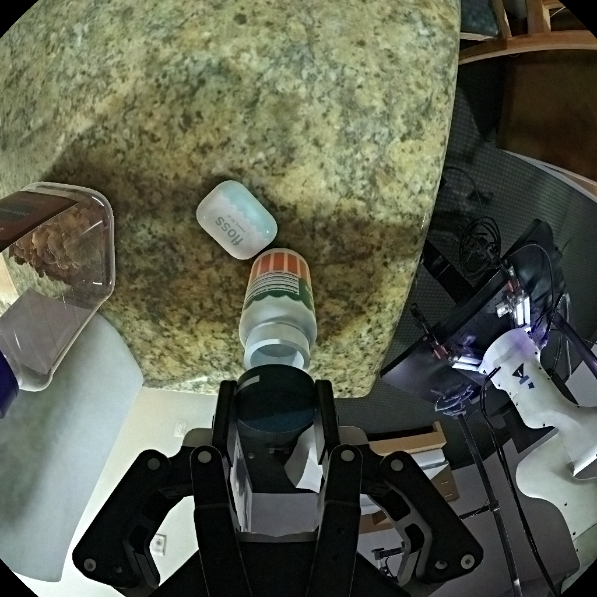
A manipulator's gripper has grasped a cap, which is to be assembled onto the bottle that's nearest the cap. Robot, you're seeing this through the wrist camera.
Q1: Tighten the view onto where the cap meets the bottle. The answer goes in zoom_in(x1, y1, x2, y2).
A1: zoom_in(210, 330, 340, 460)
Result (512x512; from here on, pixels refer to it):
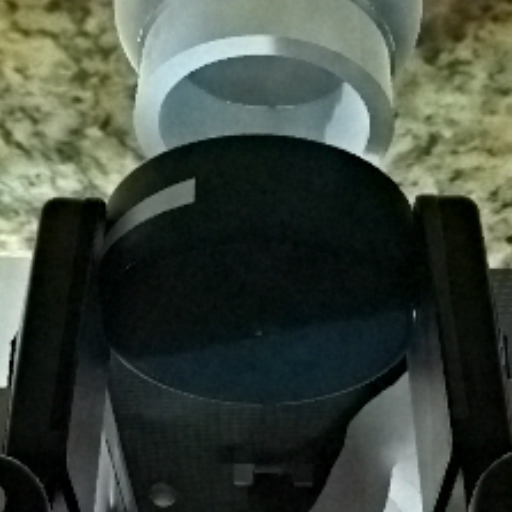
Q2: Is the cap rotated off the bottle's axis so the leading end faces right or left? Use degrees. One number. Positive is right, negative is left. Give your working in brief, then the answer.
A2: Leading end at (258, 238)
10 mm back along its center line: (258, 301)
If it were straight, that would be at (258, 303)
The difference has a component of 0.9 px right
At about 8.18 px/mm, that's 0.9 / 8.18 = 0.1 mm
Its tail end leans asin(0.1 / 10) = 1° that way, so its leading end points left
=> -1
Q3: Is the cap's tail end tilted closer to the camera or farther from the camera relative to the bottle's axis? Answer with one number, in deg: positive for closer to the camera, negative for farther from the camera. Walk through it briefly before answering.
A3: Leading end at (258, 238)
10 mm back along its center line: (258, 301)
If it were straight, that would be at (258, 303)
The difference has a component of 1.7 px closer to the camera
At about 4.25 px/mm, that's 1.7 / 4.25 = 0.4 mm
Its tail end leans asin(0.4 / 10) = 2° that way, so its leading end points farther from the camera
=> +2
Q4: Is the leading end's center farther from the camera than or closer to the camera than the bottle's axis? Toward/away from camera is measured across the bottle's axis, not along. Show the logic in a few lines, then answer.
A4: Leading end at (258, 238), bottle at (263, 130)
Gap along the axis ≈ 22.9 mm
Pushed straight on, it lands at (261, 108)
Its miss has a component of 21.3 px closer to the camera
Scale that way ≈ 4.58 px/mm
Offset = 21.3 / 4.58 = 4.7 mm
=> closer
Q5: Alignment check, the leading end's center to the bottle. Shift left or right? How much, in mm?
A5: right, 0.4 mm
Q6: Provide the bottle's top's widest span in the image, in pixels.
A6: 259 px
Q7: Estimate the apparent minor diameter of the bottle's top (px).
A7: 170 px
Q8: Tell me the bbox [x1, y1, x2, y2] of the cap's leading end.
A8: [101, 131, 415, 323]
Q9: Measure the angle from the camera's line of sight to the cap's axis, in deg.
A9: 52°
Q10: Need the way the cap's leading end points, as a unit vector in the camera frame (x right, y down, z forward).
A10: [-0.06, -0.54, 0.84]
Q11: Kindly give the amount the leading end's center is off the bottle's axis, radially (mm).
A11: 4.7 mm
